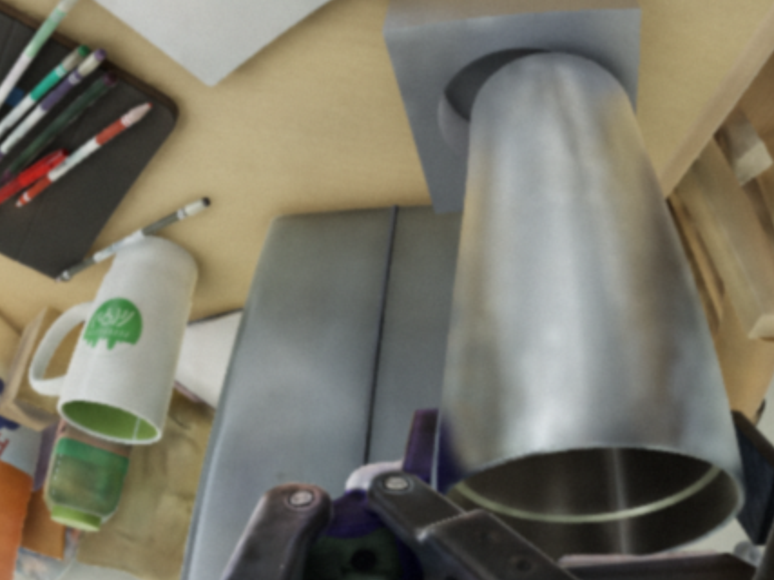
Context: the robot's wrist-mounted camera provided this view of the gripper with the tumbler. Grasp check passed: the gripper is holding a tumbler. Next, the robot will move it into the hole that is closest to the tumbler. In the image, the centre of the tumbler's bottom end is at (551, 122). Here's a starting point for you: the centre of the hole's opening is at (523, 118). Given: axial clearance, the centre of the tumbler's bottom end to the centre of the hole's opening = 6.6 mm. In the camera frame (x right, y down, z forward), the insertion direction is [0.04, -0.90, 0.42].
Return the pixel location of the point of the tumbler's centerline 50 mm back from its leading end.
(560, 184)
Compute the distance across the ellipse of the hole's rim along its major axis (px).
169 px
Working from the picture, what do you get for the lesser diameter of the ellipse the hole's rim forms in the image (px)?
130 px
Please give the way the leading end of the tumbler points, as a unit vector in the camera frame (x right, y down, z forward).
[0.07, -0.84, 0.55]
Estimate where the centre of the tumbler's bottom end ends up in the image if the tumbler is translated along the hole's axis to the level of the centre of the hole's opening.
(550, 114)
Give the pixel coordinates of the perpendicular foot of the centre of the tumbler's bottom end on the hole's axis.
(523, 126)
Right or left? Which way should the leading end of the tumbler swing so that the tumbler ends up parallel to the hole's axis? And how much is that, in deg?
0 degrees
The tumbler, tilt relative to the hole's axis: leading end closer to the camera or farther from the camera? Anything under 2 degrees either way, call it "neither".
Farther
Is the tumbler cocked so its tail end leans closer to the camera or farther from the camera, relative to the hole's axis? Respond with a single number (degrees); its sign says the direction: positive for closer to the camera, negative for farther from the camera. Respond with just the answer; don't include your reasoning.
+8
